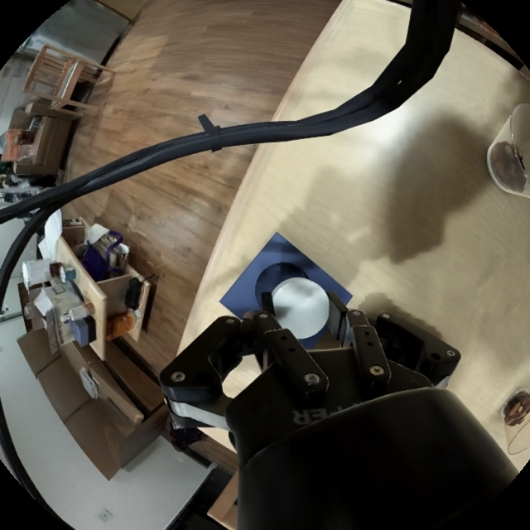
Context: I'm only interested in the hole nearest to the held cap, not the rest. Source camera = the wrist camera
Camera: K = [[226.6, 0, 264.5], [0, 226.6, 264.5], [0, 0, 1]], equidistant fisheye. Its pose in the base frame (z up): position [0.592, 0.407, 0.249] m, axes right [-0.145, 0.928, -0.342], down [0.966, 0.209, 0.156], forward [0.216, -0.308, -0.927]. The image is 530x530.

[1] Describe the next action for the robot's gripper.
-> Swing the held cap's tail end 5.8 degrees toward the top of the picture, pivoting on its leading end. Shift the held cap 10.0 mm to the left and 11.7 mm toward the top of the picture. Then push it straight in.

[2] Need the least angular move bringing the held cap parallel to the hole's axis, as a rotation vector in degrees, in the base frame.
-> [1, -5, 2]

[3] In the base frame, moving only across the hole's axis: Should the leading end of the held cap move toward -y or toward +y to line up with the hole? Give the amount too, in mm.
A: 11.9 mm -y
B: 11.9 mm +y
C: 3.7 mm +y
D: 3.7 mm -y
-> A

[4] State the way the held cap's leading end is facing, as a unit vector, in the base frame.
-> [0.20, -0.34, -0.92]
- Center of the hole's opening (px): (283, 290)
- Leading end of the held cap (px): (296, 305)
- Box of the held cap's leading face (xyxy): [268, 277, 324, 332]
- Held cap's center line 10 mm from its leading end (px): (299, 308)
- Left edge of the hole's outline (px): (254, 290)
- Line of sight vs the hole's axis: 6.5 degrees

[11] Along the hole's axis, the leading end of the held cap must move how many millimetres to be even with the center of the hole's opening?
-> Can't tell exactly when looking along the axis: roughly 1 to 20 mm. A look from the side would settle it.
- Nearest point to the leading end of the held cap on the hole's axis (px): (284, 290)
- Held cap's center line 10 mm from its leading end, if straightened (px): (299, 306)
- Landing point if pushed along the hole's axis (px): (296, 305)
